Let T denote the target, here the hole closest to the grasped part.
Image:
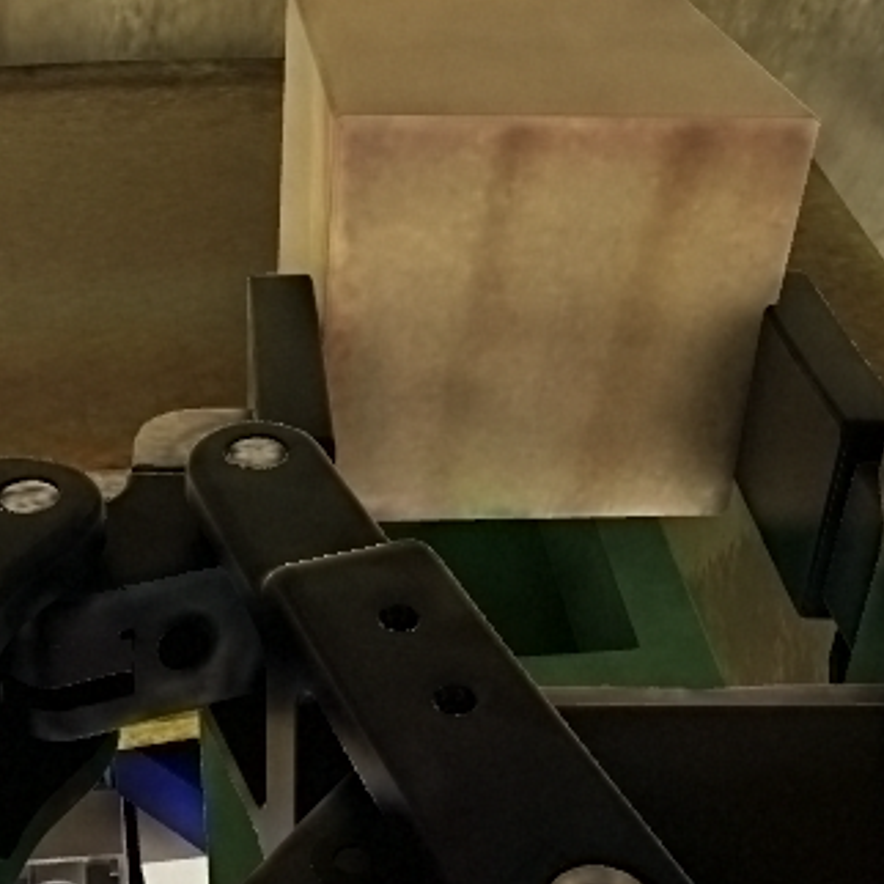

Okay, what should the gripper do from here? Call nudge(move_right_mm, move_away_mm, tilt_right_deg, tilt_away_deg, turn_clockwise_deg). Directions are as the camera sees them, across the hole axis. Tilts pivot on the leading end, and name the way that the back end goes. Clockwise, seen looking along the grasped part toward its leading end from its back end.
nudge(-5.4, 10.9, -1, -9, 0)

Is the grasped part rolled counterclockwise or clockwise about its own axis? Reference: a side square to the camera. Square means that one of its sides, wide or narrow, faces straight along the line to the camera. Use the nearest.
Counterclockwise

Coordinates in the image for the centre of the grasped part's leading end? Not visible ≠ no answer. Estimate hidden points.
x=480, y=408

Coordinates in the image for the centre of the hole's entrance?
x=428, y=528

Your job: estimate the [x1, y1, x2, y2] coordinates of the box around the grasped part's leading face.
[276, 317, 729, 525]

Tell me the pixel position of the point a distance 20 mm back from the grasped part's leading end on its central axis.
x=498, y=260

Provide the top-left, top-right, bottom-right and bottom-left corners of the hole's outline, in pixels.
x=247, y=424, x=554, y=408, x=640, y=649, x=276, y=673

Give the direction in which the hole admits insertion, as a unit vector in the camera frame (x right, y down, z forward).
[0.00, 0.73, 0.68]

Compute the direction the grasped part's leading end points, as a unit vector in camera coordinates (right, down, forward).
[-0.04, 0.83, 0.56]

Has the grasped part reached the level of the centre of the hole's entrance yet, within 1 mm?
No

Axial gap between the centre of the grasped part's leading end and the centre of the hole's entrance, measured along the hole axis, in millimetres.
30.7 mm

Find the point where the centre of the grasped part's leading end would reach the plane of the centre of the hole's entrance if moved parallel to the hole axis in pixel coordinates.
x=461, y=583

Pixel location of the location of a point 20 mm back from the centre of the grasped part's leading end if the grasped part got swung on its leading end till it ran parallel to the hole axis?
x=495, y=272
